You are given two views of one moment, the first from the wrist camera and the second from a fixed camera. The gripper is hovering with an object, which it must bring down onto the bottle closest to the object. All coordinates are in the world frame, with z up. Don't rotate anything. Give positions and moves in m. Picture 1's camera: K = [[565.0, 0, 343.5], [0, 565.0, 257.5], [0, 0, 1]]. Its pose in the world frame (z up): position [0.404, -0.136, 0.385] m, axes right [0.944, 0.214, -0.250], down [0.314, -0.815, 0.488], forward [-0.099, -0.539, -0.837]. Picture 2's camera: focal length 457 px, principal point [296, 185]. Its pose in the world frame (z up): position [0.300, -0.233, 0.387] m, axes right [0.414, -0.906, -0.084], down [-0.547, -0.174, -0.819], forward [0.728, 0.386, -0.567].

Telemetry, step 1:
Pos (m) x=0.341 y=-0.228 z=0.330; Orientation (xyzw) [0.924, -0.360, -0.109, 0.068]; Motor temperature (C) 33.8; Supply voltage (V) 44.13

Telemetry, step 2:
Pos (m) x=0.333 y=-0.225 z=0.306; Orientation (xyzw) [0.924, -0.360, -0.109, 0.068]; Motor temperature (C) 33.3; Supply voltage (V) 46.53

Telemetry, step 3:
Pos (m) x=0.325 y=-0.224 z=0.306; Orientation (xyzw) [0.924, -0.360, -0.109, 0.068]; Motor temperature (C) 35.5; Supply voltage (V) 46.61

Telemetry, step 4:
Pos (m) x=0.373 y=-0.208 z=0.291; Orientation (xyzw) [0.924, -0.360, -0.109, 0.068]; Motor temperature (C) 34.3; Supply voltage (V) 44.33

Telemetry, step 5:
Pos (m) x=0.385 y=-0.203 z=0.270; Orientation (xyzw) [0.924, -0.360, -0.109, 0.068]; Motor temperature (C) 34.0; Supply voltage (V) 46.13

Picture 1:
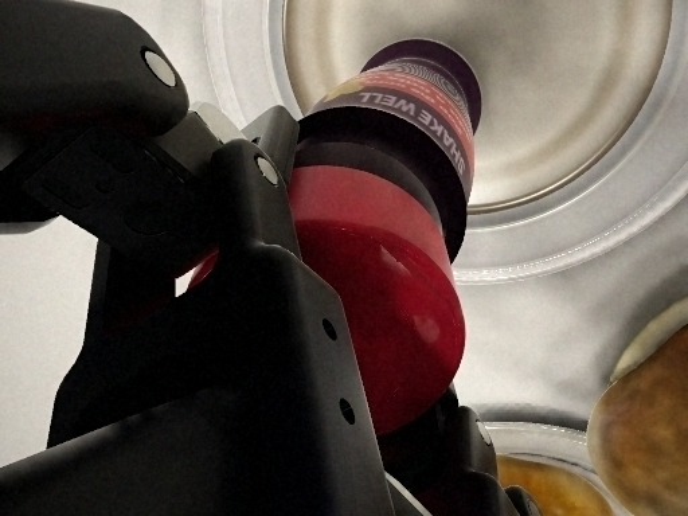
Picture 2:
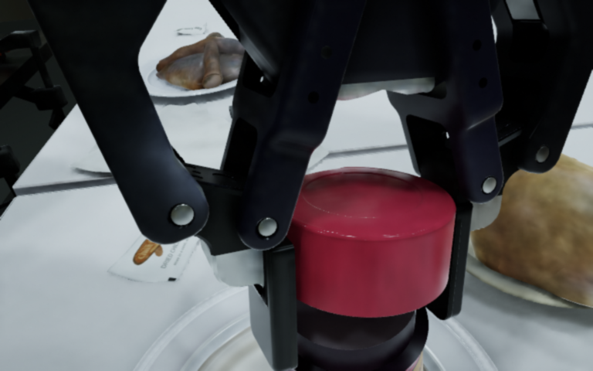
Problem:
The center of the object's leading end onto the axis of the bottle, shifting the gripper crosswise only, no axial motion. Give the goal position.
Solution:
x=0.385 y=-0.199 z=0.270
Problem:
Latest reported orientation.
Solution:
[0.924, -0.360, -0.109, 0.068]
